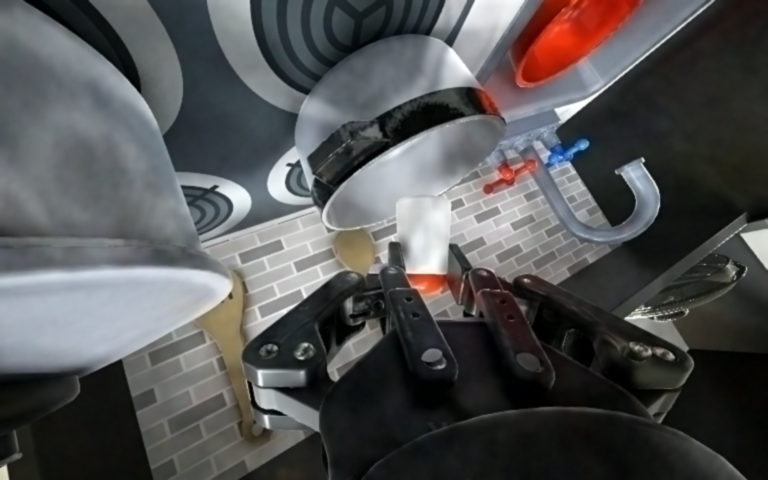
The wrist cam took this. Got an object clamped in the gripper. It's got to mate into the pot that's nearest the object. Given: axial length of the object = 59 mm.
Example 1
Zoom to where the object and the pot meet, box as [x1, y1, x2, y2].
[280, 50, 620, 390]
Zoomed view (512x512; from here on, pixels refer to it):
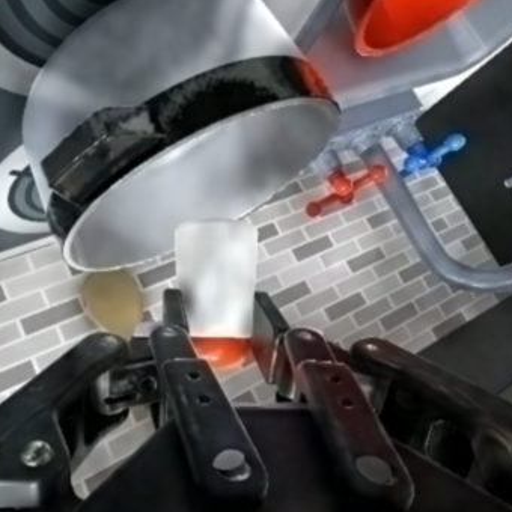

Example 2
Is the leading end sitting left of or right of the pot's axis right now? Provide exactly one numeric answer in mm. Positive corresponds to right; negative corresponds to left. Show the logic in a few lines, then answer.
Leading end at (215, 228), pot at (200, 204)
Gap along the axis ≈ 12.6 mm
Pushed straight in, it lands at (202, 202)
Its miss has a component of 3.0 px right
Scale that way ≈ 2.38 px/mm
Offset = 3.0 / 2.38 = 1.3 mm
So: 1.3

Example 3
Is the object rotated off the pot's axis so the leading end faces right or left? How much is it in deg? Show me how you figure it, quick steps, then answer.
Leading end at (215, 228)
50 mm back along its center line: (214, 348)
If it were straight, that would be at (271, 336)
The difference has a component of 55.7 px left
At about 2.49 px/mm, that's 55.7 / 2.49 = 22.4 mm
Its rear end leans asin(22.4 / 50) = 27° that way, so its leading end points right
So: Right, 27°

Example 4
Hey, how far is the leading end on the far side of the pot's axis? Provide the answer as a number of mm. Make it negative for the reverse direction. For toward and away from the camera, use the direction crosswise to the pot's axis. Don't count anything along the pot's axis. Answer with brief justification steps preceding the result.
Leading end at (215, 228), pot at (200, 204)
Gap along the axis ≈ 12.6 mm
Pushed straight in, it lands at (202, 202)
Its miss has a component of 0.7 px towards the camera
Scale that way ≈ 0.69 px/mm
Offset = 0.7 / 0.69 = 1.0 mm
So: -1.0
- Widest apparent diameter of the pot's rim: 295 px
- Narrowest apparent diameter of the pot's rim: 90 px
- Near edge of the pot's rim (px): (172, 151)
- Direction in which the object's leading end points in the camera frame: [0.03, -0.99, 0.11]
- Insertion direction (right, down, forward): [-0.42, -0.89, 0.17]
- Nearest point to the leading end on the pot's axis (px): (213, 230)
